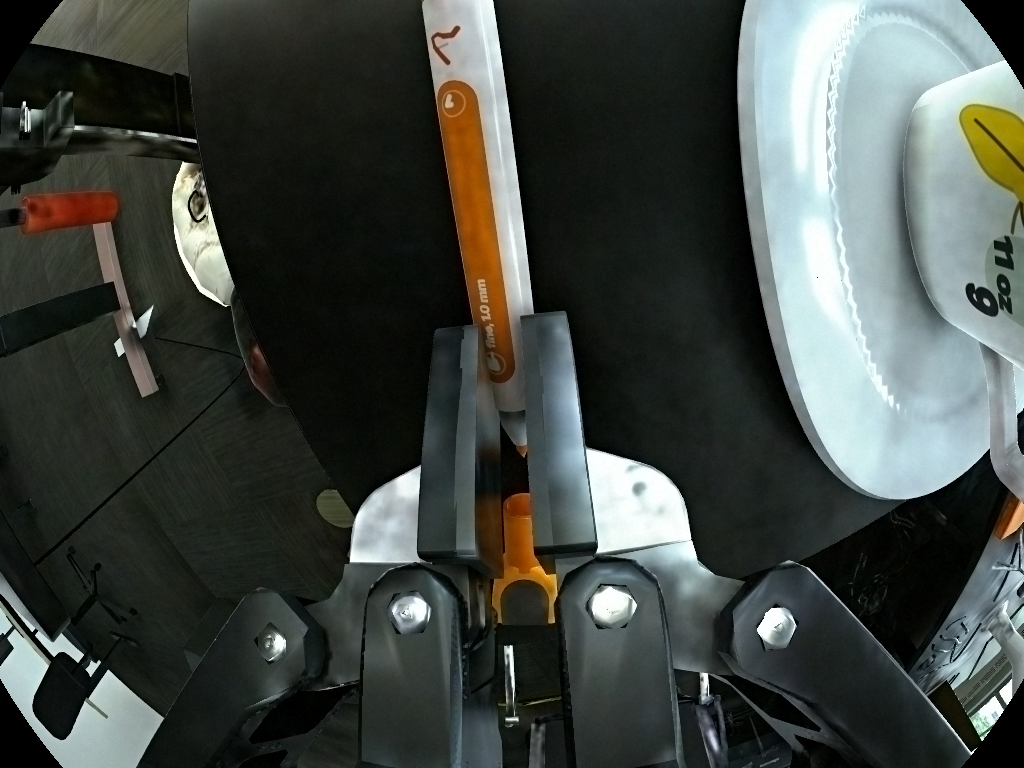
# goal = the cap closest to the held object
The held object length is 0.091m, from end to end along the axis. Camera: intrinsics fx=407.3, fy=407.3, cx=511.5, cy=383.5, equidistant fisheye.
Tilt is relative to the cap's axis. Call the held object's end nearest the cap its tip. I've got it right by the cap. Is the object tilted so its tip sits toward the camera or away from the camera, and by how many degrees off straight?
Tip away from the camera, 11°
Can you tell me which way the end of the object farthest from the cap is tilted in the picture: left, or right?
Left
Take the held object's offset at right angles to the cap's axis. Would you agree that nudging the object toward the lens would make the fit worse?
Yes
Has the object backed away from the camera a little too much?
No
